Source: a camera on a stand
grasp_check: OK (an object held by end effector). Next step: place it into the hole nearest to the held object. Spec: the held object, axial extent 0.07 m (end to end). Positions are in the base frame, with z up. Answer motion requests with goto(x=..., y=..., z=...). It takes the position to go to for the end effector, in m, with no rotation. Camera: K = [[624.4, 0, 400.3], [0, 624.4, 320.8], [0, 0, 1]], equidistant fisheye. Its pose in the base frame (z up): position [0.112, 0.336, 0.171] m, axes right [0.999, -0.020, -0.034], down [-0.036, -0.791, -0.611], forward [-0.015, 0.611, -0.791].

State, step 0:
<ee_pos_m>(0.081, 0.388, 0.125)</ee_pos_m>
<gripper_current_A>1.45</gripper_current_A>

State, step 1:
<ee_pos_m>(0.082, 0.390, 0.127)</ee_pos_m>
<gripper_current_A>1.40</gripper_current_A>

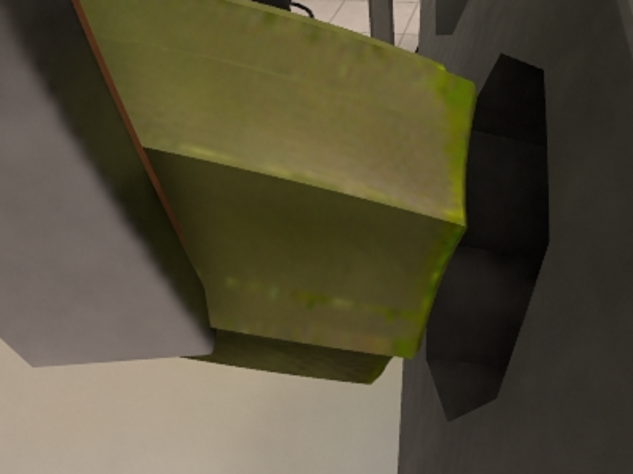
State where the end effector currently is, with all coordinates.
(0.082, 0.390, 0.127)

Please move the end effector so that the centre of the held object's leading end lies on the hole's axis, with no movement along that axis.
goto(x=0.082, y=0.390, z=0.127)

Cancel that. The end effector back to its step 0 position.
goto(x=0.081, y=0.388, z=0.125)

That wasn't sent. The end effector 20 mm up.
goto(x=0.082, y=0.390, z=0.147)
